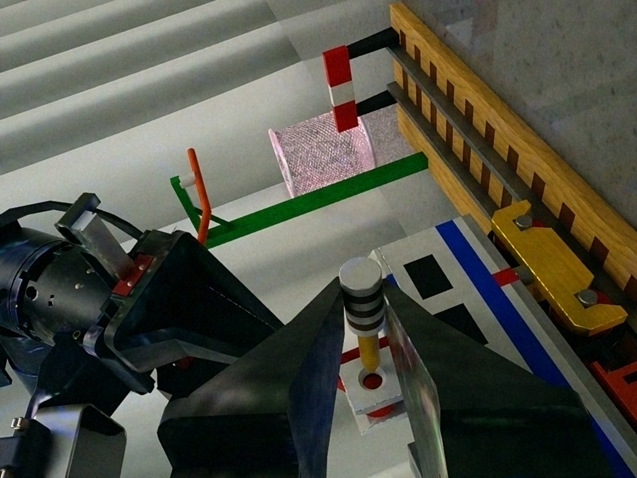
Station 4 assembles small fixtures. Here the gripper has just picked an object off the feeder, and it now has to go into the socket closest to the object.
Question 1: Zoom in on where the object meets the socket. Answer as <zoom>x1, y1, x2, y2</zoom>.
<zoom>320, 300, 420, 400</zoom>
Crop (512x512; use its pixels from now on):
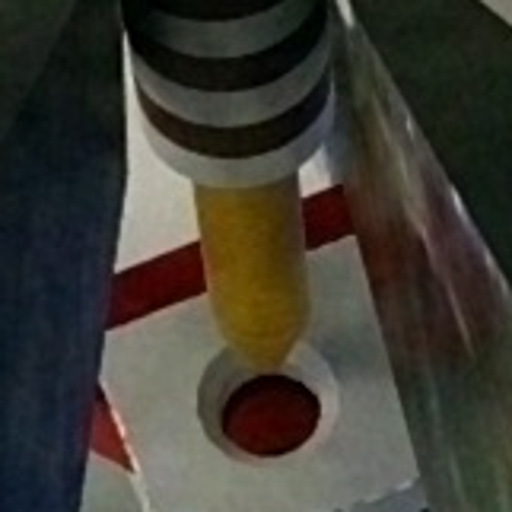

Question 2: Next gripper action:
Tilt the object's rear end 3 deg towards the camera, pivoting on its leading end. Move the object 0.6 mm left and 2.6 mm towards the camera. Then guide it straight in.

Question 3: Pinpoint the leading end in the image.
(266, 355)

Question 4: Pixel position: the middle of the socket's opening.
(266, 400)

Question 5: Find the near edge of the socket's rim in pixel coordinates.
(276, 459)

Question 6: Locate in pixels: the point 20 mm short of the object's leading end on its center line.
(250, 223)

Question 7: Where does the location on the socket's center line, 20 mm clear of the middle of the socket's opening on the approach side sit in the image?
(247, 285)

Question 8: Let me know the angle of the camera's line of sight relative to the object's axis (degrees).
29

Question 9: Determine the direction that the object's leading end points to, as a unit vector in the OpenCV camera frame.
[0.13, 0.68, 0.72]

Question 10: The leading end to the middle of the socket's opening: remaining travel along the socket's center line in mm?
2.6 mm

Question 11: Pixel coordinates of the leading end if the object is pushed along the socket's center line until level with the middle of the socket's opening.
(268, 369)
